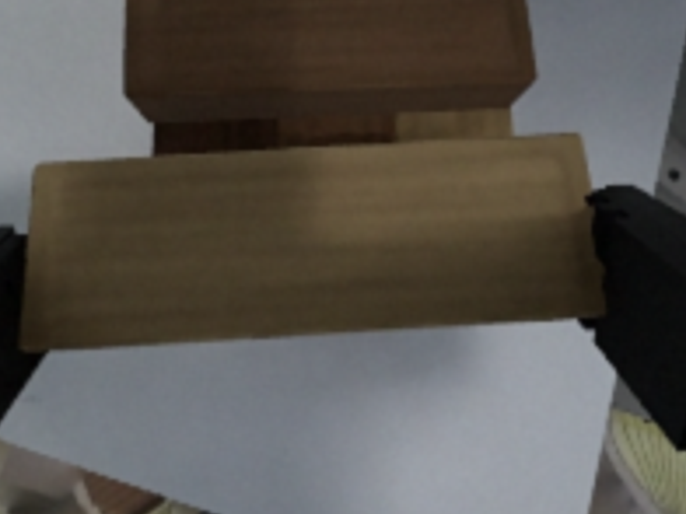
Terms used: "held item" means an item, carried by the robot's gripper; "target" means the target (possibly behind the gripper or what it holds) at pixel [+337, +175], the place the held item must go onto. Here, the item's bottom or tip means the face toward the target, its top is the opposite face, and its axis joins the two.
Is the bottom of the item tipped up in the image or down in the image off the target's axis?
Down
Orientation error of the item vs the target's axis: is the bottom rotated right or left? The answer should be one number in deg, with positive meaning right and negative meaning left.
2.0
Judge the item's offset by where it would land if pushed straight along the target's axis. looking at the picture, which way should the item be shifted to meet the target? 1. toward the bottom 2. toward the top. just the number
2
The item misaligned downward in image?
Yes
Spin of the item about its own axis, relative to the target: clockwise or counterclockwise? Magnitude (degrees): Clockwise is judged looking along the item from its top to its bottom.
Counterclockwise, 0.7°
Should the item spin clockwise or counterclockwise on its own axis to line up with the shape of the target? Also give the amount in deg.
Clockwise, 0.7°
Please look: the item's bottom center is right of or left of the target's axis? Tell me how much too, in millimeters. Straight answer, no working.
Left, 4 mm
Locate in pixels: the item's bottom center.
(317, 253)
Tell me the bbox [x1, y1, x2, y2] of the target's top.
[272, 113, 404, 242]
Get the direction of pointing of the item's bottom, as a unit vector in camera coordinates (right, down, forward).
[0.00, 0.26, 0.97]
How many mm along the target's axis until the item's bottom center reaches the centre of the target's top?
Can't tell exactly from nearly end-on: about 9 to 20 mm. A side view would settle it.
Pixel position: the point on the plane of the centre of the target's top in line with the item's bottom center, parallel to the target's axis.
(316, 265)
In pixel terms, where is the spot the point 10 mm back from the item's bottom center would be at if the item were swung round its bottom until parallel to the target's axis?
(318, 245)
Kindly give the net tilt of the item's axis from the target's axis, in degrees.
4.1°
